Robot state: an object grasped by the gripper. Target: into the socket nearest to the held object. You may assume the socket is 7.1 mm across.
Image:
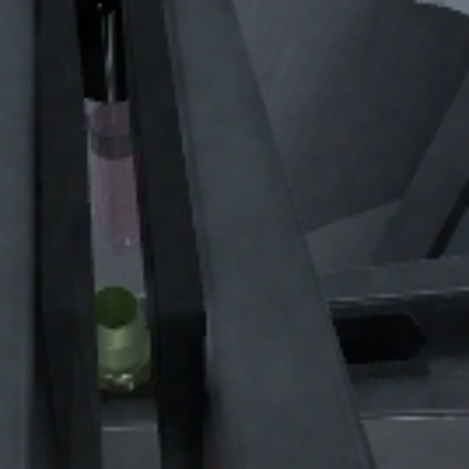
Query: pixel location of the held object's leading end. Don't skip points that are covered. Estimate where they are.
(124, 240)
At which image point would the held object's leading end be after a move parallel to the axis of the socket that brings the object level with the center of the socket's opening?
(128, 301)
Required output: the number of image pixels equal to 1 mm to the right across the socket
6.9
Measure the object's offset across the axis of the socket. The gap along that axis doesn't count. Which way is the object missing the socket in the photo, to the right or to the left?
It's missing it to the right.
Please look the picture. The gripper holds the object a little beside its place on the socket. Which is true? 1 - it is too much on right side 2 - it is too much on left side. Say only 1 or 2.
1
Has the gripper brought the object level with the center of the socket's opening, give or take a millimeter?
no
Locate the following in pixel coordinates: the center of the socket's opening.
(113, 307)
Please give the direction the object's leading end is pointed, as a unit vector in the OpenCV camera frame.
[0.07, 0.69, 0.72]
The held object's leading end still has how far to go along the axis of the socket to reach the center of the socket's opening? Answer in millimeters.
14.8 mm
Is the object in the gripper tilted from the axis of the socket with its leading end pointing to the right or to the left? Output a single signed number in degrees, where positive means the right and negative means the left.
0
